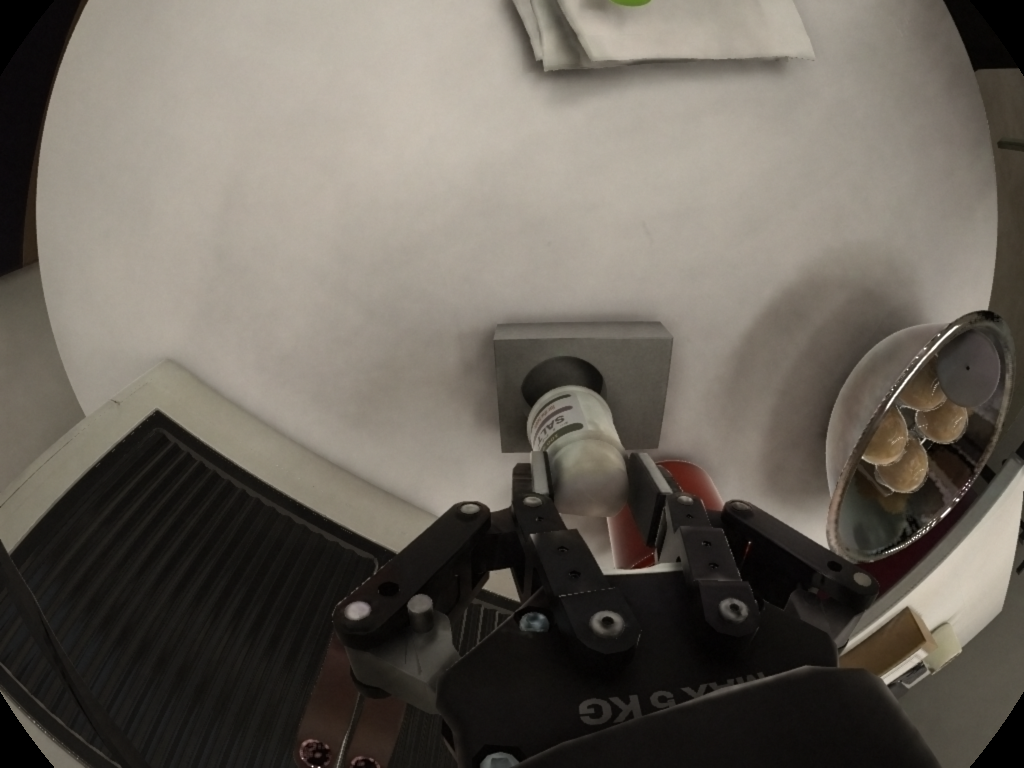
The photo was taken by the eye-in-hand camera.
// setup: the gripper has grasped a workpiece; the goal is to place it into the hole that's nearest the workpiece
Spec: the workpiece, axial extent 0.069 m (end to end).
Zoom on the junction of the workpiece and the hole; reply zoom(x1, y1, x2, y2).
zoom(410, 320, 660, 570)
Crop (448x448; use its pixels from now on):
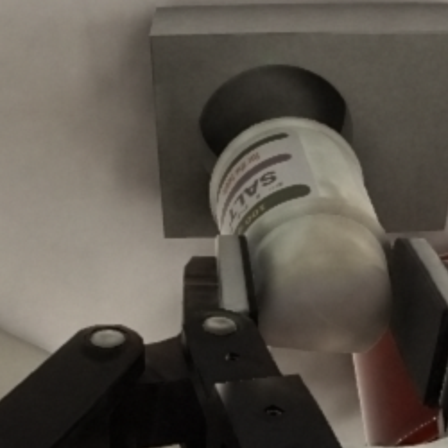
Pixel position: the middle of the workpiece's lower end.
(286, 189)
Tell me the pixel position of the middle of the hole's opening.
(275, 137)
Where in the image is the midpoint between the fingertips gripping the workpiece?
(312, 278)
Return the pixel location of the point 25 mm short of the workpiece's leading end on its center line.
(299, 228)
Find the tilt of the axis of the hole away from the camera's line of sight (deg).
29
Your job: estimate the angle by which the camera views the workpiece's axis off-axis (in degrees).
26
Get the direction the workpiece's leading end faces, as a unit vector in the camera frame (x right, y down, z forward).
[-0.02, -0.31, 0.95]
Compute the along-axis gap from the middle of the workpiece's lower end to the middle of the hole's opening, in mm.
6.0
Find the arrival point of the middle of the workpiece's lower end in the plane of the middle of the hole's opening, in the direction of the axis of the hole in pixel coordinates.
(284, 178)
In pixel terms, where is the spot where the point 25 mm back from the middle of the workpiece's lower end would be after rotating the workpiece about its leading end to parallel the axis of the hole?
(292, 240)
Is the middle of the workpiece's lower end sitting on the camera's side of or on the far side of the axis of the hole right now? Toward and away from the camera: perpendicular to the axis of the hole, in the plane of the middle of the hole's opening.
Far side
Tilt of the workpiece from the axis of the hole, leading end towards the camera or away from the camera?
Away
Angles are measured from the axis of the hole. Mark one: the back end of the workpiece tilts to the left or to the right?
right
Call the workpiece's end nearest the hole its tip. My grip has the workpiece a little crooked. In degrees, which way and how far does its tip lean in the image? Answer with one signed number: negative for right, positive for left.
5°
